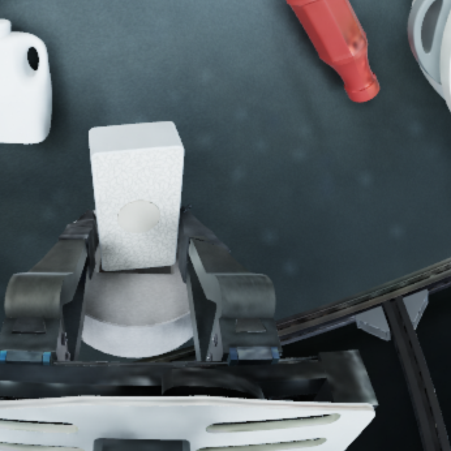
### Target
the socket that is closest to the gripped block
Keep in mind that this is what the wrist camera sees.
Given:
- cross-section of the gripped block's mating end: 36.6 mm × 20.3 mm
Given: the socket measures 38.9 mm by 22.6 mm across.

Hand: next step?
Turn the gripped block 8° clockwise, as seen from its rear end. Then slide it straight in.
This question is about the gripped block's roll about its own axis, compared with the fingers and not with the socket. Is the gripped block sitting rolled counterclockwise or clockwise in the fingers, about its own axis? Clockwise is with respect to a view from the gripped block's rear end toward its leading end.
Counterclockwise
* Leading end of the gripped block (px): (136, 254)
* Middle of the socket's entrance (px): (135, 256)
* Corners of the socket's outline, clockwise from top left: (99, 239), (172, 241), (174, 274), (95, 272)
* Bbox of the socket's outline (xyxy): [95, 239, 174, 274]
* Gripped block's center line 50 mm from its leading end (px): (136, 175)
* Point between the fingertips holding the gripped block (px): (137, 220)
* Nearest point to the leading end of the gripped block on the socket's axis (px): (135, 254)
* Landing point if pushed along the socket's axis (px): (136, 256)
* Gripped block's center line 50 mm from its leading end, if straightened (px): (138, 175)
